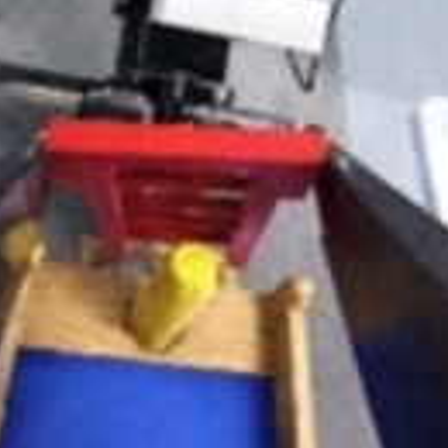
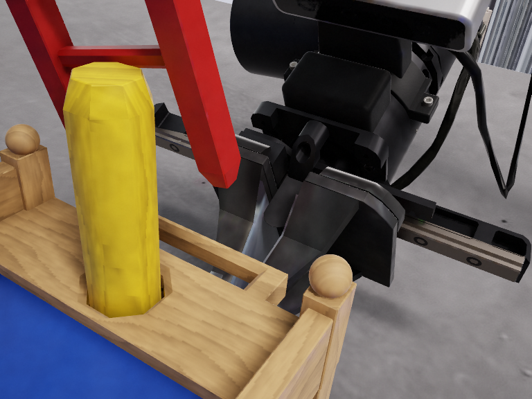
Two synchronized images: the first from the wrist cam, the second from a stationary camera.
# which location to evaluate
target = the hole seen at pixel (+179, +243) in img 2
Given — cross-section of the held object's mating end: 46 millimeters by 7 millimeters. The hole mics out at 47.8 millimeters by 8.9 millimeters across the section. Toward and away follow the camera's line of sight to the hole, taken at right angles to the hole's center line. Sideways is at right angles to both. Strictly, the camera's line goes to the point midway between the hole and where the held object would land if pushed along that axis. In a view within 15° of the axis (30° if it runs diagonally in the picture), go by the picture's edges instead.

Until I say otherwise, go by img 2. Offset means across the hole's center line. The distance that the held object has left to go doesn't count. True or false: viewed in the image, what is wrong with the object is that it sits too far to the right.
False

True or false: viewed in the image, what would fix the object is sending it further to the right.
True

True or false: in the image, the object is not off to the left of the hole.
False

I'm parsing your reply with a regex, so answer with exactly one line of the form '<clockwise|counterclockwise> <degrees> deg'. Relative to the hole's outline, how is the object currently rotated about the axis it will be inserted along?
counterclockwise 2 deg

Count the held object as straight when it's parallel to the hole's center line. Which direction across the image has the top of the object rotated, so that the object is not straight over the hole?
Left

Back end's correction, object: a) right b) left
a

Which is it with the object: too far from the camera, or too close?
Too close to the camera, 6.6 mm.
